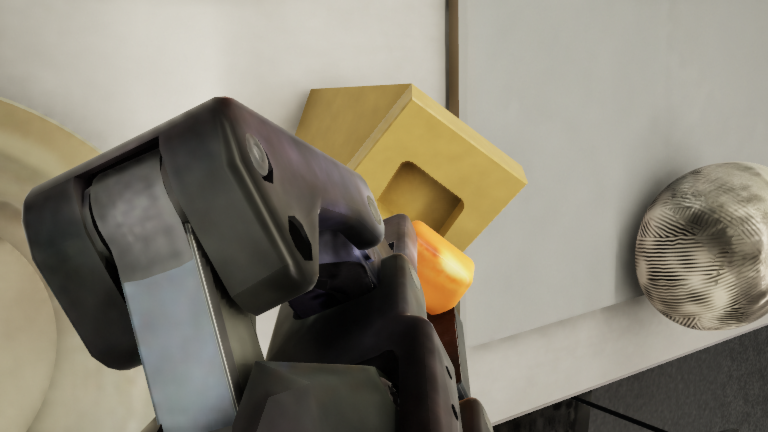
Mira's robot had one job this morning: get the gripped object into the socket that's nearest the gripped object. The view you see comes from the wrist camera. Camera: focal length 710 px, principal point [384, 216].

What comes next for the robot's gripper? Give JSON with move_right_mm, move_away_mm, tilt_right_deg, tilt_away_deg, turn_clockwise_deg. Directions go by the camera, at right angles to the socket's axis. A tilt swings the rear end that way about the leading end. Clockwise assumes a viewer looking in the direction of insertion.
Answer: {"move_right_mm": -2.3, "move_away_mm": -0.2, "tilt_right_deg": 4, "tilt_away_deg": 2, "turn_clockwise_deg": 0}
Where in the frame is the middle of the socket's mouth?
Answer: [420, 205]
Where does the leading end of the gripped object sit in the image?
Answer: [431, 258]
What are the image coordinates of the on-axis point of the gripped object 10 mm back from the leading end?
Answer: [429, 277]
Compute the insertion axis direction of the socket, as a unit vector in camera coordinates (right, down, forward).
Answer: [0.03, -0.45, 0.89]
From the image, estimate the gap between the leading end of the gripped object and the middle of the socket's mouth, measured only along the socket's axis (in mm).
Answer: 32.6 mm
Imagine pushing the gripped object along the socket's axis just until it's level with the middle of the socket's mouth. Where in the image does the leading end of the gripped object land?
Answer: [427, 205]
